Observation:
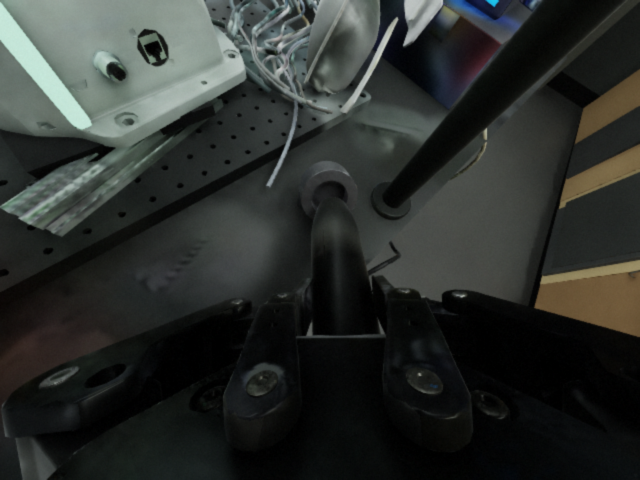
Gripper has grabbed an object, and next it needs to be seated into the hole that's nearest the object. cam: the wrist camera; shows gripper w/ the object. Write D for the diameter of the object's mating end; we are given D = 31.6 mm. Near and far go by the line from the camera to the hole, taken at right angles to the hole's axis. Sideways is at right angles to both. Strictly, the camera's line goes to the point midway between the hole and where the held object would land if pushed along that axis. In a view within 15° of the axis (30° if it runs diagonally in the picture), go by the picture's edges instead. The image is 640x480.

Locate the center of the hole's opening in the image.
(329, 198)

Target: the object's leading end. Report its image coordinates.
(331, 206)

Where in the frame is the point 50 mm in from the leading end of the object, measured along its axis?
(336, 252)

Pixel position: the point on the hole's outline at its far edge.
(335, 213)

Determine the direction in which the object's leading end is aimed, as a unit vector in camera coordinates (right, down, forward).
[-0.04, -0.79, 0.61]

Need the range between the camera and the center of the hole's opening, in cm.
18.8 cm

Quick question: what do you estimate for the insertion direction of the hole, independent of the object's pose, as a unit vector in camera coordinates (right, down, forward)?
[-0.13, -0.59, 0.80]

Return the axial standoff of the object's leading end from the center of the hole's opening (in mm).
4.7 mm

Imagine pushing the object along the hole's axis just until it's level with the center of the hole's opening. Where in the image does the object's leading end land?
(330, 204)

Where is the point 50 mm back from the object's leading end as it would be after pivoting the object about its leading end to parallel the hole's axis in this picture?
(344, 238)

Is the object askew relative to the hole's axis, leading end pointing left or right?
Right

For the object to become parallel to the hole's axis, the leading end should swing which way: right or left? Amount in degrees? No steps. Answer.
Left, 10°

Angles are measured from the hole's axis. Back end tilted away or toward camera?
away

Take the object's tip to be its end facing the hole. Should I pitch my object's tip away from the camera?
Yes.

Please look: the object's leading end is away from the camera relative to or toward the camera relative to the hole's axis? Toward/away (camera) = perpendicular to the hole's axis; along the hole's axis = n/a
Away

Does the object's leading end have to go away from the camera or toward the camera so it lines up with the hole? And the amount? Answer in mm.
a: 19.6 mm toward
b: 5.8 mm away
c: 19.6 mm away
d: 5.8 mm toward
d

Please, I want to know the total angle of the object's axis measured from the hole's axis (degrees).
17°
